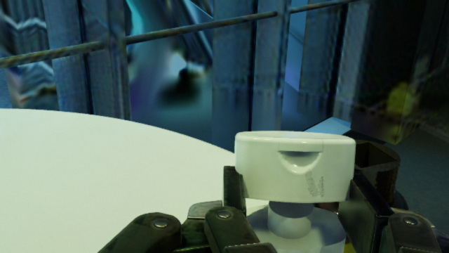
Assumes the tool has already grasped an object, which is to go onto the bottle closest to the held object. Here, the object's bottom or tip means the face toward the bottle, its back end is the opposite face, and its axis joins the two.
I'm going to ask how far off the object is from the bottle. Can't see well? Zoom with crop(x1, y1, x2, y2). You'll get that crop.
crop(190, 60, 380, 250)
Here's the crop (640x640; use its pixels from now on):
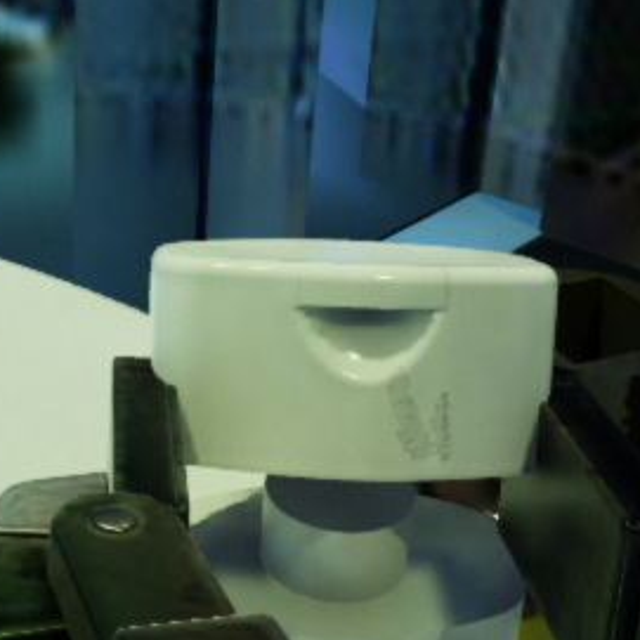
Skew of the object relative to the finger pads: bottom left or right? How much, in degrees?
right, 1°
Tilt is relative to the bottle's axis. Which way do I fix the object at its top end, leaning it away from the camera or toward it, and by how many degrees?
Toward the camera, 19°
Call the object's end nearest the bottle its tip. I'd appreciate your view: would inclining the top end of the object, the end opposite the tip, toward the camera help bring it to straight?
Yes
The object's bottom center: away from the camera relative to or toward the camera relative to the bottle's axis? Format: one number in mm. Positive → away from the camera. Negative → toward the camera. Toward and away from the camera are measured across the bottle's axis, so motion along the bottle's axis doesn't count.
-0.3
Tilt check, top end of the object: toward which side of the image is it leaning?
Left
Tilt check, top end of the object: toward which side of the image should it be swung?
Right
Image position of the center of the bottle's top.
[339, 485]
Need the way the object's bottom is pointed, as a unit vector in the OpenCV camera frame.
[-0.03, 1.00, 0.09]
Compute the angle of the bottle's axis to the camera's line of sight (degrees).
55°
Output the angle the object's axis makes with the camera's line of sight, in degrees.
76°
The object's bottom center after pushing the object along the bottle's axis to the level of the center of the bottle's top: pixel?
[337, 486]
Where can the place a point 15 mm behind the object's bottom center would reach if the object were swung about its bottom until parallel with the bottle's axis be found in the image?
[351, 337]
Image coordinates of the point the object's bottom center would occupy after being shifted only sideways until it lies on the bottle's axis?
[343, 446]
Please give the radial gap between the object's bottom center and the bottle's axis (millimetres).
0.4 mm
